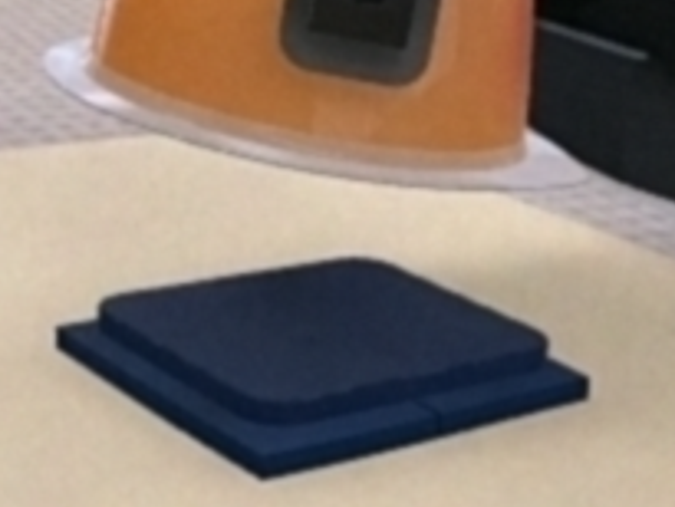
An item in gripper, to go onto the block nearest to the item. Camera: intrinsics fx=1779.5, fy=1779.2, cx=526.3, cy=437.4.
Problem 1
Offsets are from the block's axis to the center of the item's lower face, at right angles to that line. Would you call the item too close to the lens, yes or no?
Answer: No

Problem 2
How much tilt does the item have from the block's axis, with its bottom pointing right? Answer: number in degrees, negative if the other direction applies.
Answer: -8

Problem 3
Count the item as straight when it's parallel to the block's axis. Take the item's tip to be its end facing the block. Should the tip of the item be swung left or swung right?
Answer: It should be swung right.
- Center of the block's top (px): (323,319)
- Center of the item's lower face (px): (322,114)
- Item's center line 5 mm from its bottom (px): (327,85)
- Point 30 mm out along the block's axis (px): (329,146)
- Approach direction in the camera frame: [-0.07, 0.92, 0.38]
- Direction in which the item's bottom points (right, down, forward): [-0.22, 0.91, 0.35]
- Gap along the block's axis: 0.0329 m
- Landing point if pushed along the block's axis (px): (316,299)
